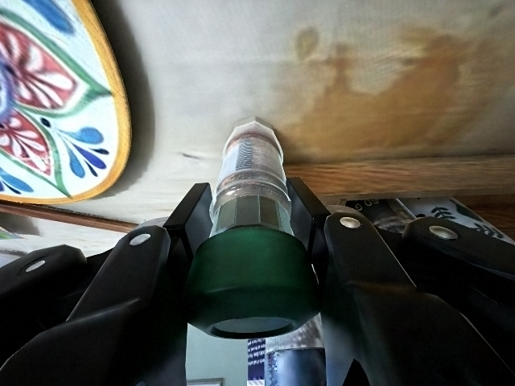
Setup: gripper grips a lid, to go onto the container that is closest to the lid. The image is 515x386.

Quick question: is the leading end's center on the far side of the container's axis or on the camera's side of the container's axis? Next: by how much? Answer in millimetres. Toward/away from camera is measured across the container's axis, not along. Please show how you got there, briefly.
Leading end at [251, 261], container at [251, 248]
Gap along the axis ≈ 7.3 mm
Pushed straight on, it lands at [251, 243]
Its miss has a component of 5.2 px towards the camera
Scale that way ≈ 1.38 px/mm
Offset = 5.2 / 1.38 = 3.8 mm
So: Camera's side, 3.8 mm
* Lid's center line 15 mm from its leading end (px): [252, 310]
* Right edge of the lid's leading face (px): [305, 259]
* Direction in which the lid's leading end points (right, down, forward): [-0.05, -0.64, 0.76]
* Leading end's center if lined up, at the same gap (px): [251, 266]
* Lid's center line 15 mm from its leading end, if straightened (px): [251, 310]
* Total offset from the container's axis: 3.7 mm
